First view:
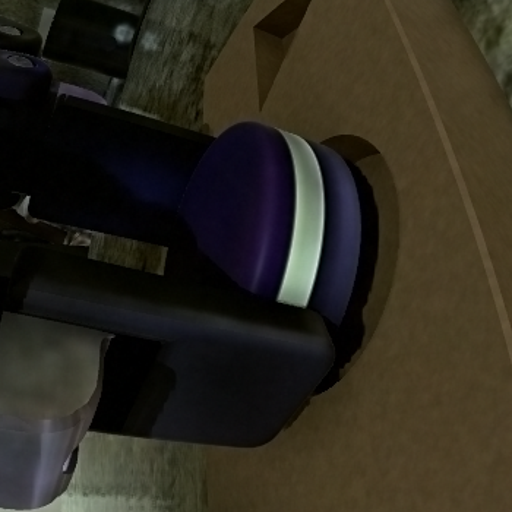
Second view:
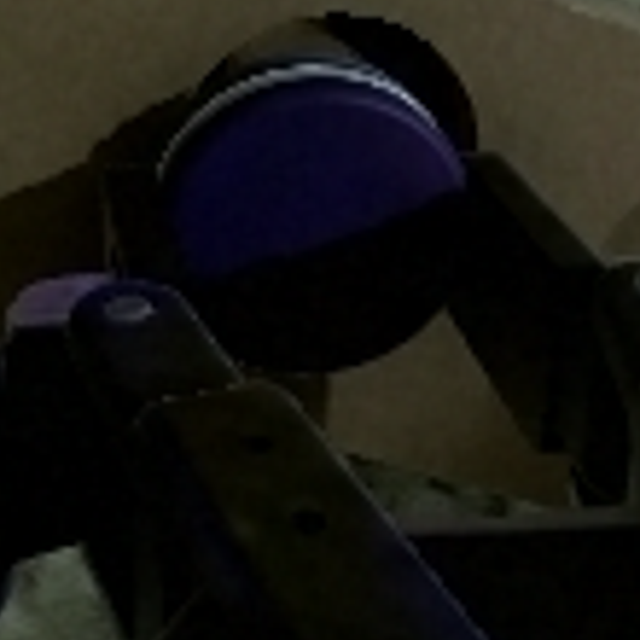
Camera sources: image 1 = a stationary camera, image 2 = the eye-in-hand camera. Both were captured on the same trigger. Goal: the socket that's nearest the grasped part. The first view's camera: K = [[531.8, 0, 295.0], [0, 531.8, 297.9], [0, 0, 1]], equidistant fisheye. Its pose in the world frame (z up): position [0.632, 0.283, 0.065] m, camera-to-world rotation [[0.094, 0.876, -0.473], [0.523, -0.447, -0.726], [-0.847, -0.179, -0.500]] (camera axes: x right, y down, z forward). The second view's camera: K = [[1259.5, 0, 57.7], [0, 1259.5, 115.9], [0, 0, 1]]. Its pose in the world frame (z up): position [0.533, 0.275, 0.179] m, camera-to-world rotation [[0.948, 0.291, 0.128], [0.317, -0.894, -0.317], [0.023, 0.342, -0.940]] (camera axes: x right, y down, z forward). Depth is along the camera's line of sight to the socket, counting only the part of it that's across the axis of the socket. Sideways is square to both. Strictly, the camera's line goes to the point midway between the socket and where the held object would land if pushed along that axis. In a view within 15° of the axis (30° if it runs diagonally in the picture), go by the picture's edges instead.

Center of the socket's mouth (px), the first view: (307, 263)
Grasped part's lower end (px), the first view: (284, 266)
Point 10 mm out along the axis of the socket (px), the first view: (248, 248)
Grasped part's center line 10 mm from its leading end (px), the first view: (228, 252)
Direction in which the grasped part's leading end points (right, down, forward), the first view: [0.85, 0.18, 0.50]
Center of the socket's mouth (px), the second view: (325, 161)
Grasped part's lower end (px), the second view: (293, 194)
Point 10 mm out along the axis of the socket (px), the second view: (343, 191)
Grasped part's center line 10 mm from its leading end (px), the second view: (309, 225)
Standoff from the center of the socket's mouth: 1 mm
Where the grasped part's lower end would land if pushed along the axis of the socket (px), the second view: (292, 192)
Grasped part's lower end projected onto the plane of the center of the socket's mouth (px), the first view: (287, 266)
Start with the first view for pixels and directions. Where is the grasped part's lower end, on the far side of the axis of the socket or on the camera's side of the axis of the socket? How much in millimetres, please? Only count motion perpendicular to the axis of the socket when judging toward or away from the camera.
6 mm to the far side
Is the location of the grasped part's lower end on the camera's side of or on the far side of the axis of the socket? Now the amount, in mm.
6 mm to the far side
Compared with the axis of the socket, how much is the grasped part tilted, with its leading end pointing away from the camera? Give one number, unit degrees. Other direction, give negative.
0
